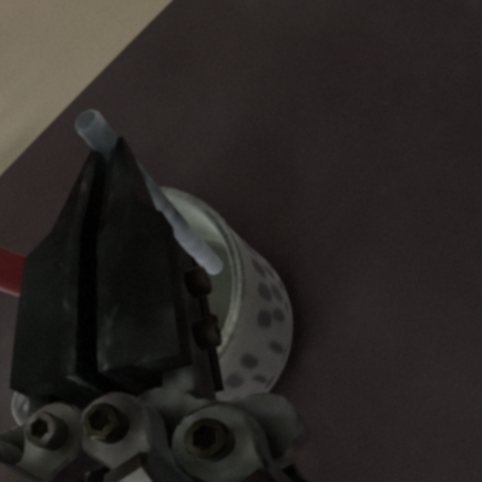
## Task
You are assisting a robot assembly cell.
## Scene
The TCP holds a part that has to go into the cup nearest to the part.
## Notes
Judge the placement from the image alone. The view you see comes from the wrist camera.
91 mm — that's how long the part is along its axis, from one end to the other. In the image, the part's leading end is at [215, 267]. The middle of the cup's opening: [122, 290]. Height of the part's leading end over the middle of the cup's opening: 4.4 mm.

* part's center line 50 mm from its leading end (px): [160, 206]
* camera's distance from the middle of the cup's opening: 19.2 cm
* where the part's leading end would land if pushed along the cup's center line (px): [218, 270]
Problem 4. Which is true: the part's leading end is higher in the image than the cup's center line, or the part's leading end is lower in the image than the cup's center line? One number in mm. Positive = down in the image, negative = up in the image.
-3.1
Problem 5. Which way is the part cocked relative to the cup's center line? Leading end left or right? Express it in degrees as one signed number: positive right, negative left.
1
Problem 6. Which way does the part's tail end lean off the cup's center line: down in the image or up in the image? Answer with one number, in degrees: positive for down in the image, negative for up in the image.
-2
